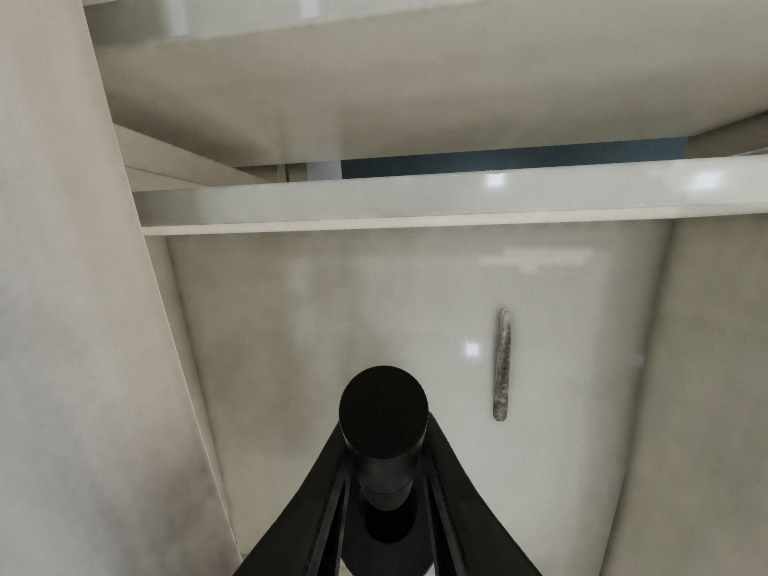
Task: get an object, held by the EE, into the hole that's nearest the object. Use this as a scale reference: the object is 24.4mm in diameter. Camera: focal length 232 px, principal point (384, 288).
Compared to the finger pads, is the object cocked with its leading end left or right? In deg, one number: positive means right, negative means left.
0
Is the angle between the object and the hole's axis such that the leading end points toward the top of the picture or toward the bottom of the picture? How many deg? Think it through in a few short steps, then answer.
Leading end at (386, 475)
50 mm back along its center line: (384, 436)
If it were straight, that would be at (382, 430)
The difference has a component of 6.1 px toward the bottom of the picture
At about 3.24 px/mm, that's 6.1 / 3.24 = 1.9 mm
Its back end leans asin(1.9 / 50) = 2° that way, so its leading end points toward the top of the picture
Answer: 2 deg up
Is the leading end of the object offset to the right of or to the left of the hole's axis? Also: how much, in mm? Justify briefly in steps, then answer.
Leading end at (386, 475), hole at (388, 500)
Gap along the axis ≈ 4.8 mm
Pushed straight in, it lands at (386, 478)
Its miss has a component of 1.2 px left
Scale that way ≈ 2.11 px/mm
Offset = 1.2 / 2.11 = 0.6 mm
Answer: 0.6 mm left
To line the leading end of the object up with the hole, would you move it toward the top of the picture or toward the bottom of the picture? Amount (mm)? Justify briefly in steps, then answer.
Leading end at (386, 475), hole at (388, 500)
Gap along the axis ≈ 4.8 mm
Pushed straight in, it lands at (386, 478)
Its miss has a component of 21.3 px toward the top of the picture
Scale that way ≈ 2.74 px/mm
Offset = 21.3 / 2.74 = 7.8 mm
Answer: 7.8 mm down
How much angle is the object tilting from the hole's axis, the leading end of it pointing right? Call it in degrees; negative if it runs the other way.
-1
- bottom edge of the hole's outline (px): (388, 543)
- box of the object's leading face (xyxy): [360, 445, 412, 511]
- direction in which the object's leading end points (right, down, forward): [0.02, 0.77, 0.63]
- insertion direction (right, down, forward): [0.03, 0.80, 0.60]
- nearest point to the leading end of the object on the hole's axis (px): (387, 497)
